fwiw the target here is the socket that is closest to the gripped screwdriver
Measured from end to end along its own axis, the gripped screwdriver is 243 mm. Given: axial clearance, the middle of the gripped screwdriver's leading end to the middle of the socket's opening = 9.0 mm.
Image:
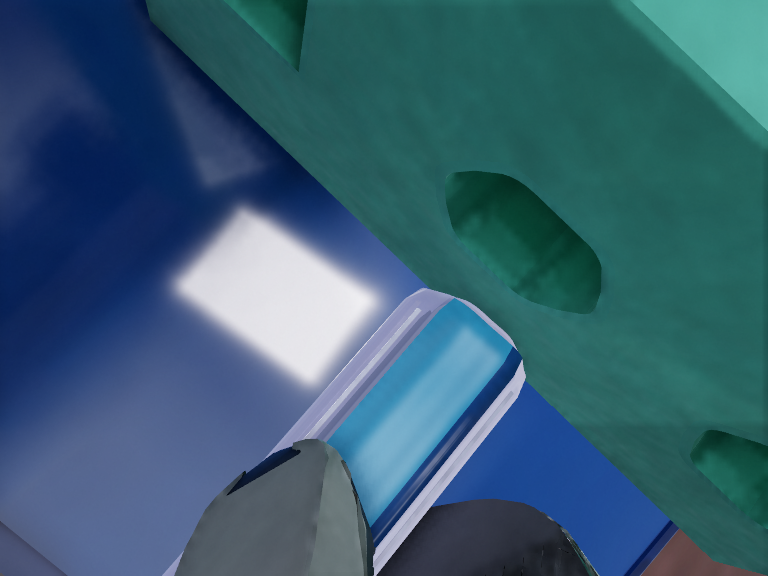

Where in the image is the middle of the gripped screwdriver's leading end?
[480, 324]
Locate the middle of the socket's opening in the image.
[518, 244]
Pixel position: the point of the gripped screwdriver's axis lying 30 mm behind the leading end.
[354, 475]
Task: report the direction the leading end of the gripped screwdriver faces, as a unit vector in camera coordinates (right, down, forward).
[0.65, -0.73, 0.22]
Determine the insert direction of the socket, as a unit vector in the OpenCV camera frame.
[0.67, -0.69, 0.28]
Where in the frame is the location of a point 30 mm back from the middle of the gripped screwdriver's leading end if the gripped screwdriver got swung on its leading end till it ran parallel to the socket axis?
[349, 470]
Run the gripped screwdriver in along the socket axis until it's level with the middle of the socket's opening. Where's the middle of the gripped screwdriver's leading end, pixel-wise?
[515, 284]
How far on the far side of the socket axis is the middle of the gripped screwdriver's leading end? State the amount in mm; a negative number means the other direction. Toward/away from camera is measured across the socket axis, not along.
11.5
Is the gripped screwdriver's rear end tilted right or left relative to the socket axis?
Right
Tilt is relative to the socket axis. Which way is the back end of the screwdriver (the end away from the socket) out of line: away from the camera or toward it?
Away from the camera
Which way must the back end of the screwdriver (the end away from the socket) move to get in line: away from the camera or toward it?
Toward it
